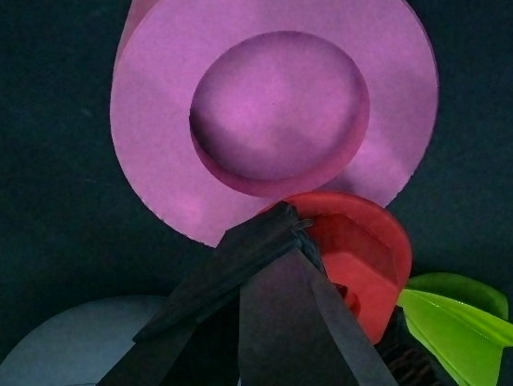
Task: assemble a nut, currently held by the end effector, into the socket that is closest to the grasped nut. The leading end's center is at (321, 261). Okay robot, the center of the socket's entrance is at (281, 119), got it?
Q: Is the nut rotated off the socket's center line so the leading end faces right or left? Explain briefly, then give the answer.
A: Leading end at (321, 261)
10 mm back along its center line: (324, 298)
If it were straight, that would be at (333, 294)
The difference has a component of 10.2 px left
At about 5.53 px/mm, that's 10.2 / 5.53 = 1.8 mm
Its tail end leans asin(1.8 / 10) = 10° that way, so its leading end points right
Answer: right
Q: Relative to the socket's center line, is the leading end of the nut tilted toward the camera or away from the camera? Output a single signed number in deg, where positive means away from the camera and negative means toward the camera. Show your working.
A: If it were straight, the nut would be seen about 39° from end-on
It's seen about 41° from end-on
Its tail end leans 41 - 39 = 2° away from the camera, so its leading end points toward the camera
Answer: -2
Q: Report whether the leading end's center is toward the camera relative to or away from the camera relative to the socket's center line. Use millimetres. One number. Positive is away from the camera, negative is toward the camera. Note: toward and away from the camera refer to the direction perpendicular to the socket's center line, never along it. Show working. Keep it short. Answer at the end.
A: Leading end at (321, 261), socket at (281, 119)
Gap along the axis ≈ 14.8 mm
Pushed straight in, it lands at (306, 219)
Its miss has a component of 102.1 px away from the camera
Scale that way ≈ 4.23 px/mm
Offset = 102.1 / 4.23 = 24.1 mm
Answer: 24.1
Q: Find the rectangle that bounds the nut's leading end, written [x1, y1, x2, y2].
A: [231, 188, 410, 324]
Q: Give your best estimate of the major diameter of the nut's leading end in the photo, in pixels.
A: 179 px
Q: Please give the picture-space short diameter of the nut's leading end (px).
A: 135 px
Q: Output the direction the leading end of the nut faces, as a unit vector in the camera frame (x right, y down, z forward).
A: [-0.02, -0.55, 0.84]
